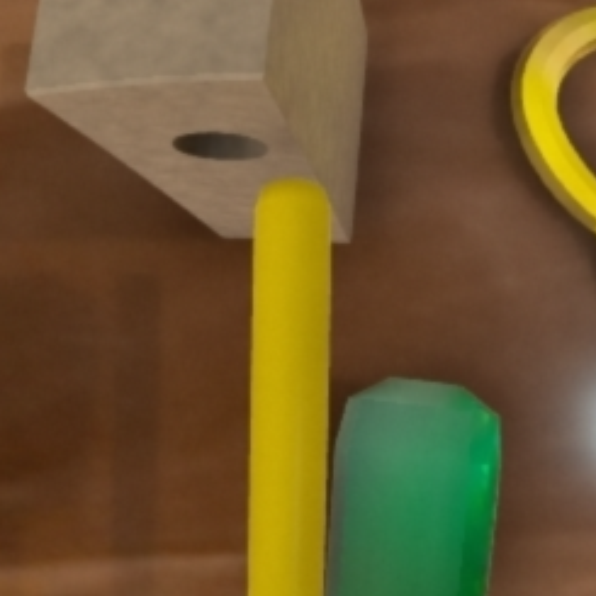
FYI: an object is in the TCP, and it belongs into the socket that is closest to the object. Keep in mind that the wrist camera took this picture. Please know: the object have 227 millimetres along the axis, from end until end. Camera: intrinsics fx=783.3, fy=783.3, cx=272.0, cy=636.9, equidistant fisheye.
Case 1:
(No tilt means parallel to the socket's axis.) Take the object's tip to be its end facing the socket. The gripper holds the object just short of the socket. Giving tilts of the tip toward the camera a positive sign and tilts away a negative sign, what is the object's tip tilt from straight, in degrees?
-4°

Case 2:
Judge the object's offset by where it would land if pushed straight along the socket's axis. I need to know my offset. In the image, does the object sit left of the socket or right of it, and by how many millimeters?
Right of it, 8.4 mm

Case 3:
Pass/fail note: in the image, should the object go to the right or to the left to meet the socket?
To the left

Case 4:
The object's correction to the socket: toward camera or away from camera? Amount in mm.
Away from camera, 6.8 mm.

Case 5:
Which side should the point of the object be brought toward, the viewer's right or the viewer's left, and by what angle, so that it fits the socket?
The viewer's right, 3°

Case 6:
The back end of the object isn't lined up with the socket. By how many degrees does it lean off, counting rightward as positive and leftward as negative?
+3°

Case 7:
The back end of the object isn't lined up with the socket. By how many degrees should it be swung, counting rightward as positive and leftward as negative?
-3°
